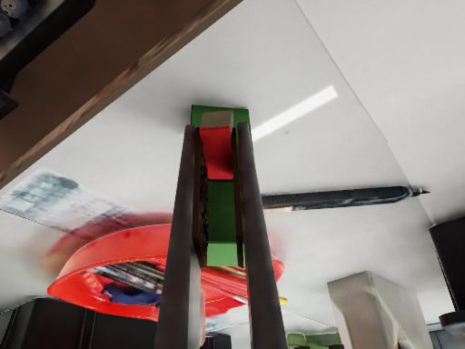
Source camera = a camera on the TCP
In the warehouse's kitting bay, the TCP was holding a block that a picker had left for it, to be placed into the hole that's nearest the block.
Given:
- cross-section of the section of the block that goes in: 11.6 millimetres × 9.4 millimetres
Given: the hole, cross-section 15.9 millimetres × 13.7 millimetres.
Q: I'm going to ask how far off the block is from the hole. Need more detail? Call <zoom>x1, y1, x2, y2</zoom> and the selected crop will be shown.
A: <zoom>160, 120, 300, 260</zoom>
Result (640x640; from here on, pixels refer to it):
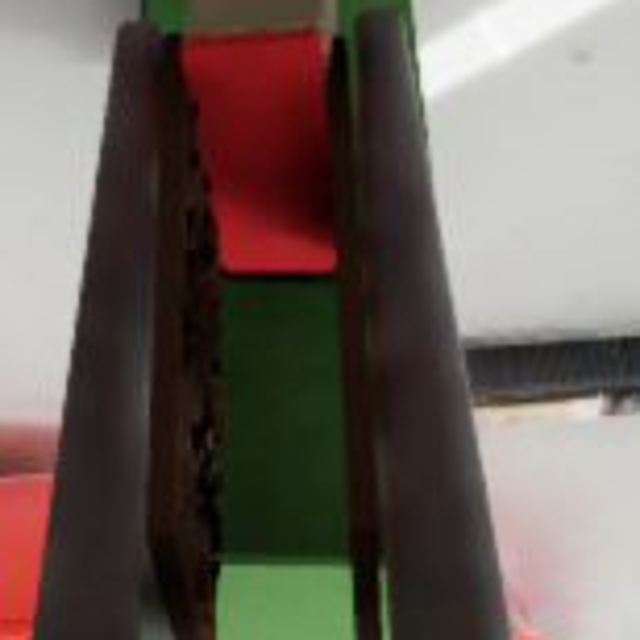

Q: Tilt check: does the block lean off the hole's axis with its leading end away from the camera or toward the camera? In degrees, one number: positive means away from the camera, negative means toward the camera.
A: +4

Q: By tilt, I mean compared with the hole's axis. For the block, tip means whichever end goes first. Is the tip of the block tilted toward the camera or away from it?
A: away

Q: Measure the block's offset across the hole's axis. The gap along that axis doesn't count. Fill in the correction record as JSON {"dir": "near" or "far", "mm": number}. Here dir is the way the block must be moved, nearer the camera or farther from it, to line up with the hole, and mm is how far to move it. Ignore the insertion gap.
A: {"dir": "far", "mm": 8.7}

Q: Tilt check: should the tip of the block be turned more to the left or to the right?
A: left

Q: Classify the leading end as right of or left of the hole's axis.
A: right

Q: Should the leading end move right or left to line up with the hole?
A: left

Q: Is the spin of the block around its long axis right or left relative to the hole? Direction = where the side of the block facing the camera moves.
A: left

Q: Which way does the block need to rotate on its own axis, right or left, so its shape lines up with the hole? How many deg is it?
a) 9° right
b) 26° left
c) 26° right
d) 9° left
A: a

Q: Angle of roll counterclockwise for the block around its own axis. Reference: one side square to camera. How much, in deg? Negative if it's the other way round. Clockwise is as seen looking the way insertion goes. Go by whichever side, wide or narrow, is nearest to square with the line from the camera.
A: -13

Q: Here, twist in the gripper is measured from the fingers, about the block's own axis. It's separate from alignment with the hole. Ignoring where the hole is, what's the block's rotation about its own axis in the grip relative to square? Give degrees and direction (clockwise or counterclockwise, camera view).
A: 8° clockwise

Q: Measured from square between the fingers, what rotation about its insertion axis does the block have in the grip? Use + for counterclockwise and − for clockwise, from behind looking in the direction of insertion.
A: -8°

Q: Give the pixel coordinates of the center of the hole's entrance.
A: (265, 230)

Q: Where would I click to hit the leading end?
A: (283, 236)

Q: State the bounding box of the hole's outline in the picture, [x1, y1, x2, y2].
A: [191, 177, 341, 285]

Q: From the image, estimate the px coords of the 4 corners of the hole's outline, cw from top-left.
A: (191, 177), (334, 185), (341, 285), (191, 278)

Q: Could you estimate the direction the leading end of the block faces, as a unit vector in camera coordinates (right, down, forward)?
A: [0.05, 0.57, 0.82]

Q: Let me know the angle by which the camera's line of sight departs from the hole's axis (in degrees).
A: 38°

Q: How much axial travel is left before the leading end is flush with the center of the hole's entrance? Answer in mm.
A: 10.9 mm

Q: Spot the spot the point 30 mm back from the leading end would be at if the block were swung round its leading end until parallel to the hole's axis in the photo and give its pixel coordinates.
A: (328, 21)

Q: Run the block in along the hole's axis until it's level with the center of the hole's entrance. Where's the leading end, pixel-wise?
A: (270, 298)
